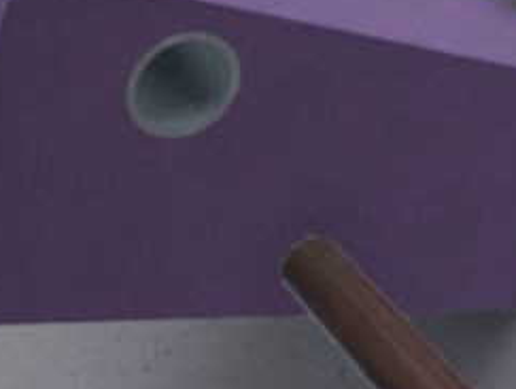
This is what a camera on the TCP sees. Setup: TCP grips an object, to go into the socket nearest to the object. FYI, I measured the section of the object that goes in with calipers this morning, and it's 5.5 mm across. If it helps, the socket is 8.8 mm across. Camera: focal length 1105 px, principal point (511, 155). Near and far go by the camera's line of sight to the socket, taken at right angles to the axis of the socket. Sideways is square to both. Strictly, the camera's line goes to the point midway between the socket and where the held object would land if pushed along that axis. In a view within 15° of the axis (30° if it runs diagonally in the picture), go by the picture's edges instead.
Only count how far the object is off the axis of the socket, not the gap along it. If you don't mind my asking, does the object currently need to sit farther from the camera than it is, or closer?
closer
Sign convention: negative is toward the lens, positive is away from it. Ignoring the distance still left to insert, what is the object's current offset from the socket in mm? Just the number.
2.2
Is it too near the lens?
No
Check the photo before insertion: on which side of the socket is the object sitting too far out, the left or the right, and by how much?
The left, 2.1 mm
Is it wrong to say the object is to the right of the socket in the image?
Yes
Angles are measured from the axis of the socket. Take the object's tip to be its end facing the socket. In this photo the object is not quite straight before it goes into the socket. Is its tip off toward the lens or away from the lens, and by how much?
Toward the lens, 14°
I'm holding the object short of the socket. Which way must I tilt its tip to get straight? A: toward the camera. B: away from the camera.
B
